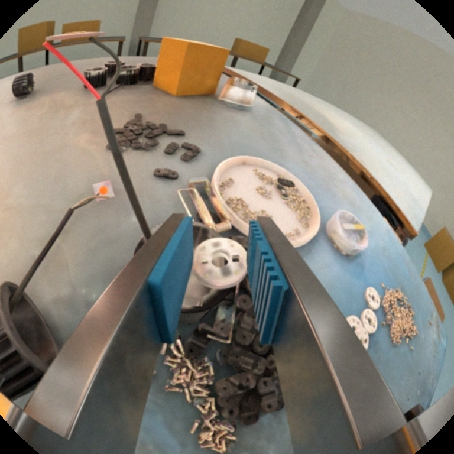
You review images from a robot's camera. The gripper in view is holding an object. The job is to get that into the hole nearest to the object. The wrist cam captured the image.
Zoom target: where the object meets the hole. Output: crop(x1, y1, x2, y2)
crop(70, 180, 310, 420)
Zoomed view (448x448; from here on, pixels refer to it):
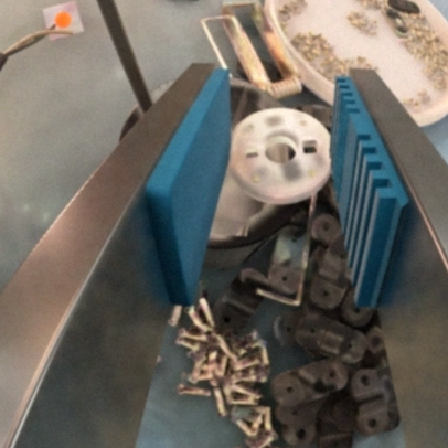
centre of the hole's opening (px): (217, 151)
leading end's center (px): (280, 155)
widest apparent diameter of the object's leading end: 107 px
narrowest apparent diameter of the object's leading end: 90 px
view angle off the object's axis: 32°
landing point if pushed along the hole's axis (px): (271, 169)
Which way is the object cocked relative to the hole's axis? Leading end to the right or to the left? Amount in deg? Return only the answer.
16° right
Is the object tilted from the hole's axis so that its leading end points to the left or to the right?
right
